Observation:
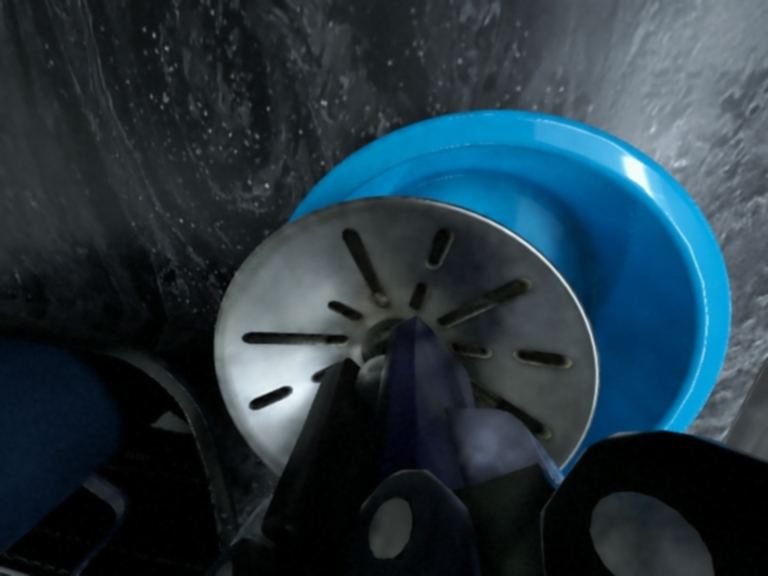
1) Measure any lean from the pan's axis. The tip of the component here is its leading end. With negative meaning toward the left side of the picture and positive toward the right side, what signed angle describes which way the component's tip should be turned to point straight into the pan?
+2°

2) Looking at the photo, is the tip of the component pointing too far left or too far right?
It's pointing too far left.

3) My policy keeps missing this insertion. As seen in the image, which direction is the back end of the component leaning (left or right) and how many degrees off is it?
Right, 2 degrees

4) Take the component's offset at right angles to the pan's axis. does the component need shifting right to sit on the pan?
yes

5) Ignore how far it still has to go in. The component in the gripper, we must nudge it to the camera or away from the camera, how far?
Away from the camera, 2 mm.

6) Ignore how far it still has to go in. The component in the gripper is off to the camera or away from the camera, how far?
To the camera, 2 mm.
